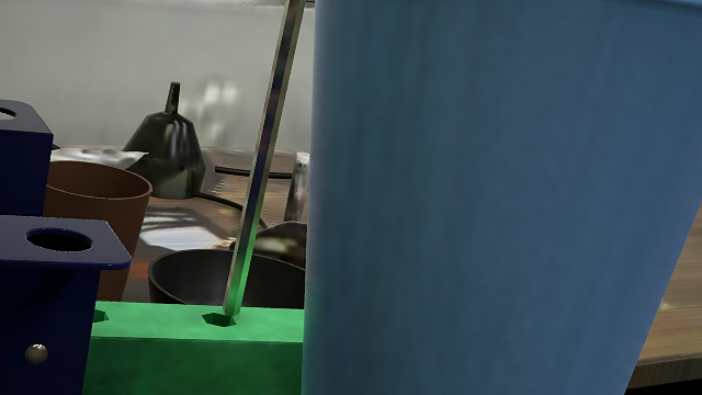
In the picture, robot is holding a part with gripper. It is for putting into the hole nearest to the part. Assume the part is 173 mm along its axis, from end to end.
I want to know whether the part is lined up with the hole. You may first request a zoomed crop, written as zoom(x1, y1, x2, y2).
zoom(150, 180, 310, 340)
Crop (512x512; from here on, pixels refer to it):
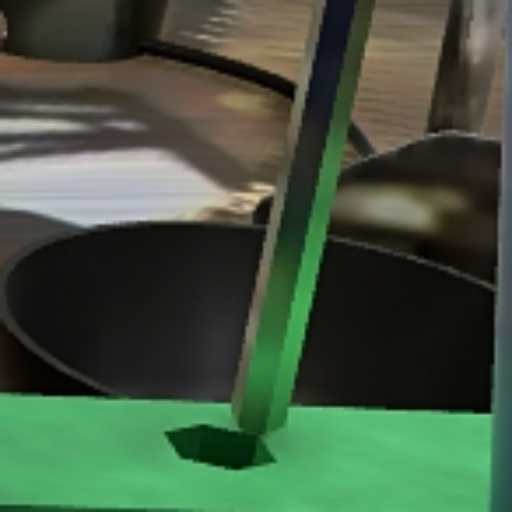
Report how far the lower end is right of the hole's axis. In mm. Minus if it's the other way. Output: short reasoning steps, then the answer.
Lower end at [255, 426], hole at [219, 447]
Gap along the axis ≈ 0.3 mm
Pushed straight in, it lands at [255, 430]
Its miss has a component of 31.7 px right
Scale that way ≈ 12.65 px/mm
Offset = 31.7 / 12.65 = 2.5 mm
So: +2.5
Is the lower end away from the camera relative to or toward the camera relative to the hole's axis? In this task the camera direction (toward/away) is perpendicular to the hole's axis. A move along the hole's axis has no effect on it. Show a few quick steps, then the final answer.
Lower end at [255, 426], hole at [219, 447]
Gap along the axis ≈ 0.3 mm
Pushed straight in, it lands at [255, 430]
Its miss has a component of 23.0 px away from the camera
Scale that way ≈ 4.65 px/mm
Offset = 23.0 / 4.65 = 4.9 mm
So: away
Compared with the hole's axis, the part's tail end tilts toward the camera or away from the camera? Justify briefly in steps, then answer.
If it were straight, the part would be seen about 69° from end-on
It's seen about 65° from end-on
Its tail end leans 69 - 65 = 4° toward the camera, so its lower end points away from the camera
So: toward
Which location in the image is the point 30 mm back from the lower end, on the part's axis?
[321, 80]
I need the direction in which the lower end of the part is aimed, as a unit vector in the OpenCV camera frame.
[-0.20, 0.92, 0.33]
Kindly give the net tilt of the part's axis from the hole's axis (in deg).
4°
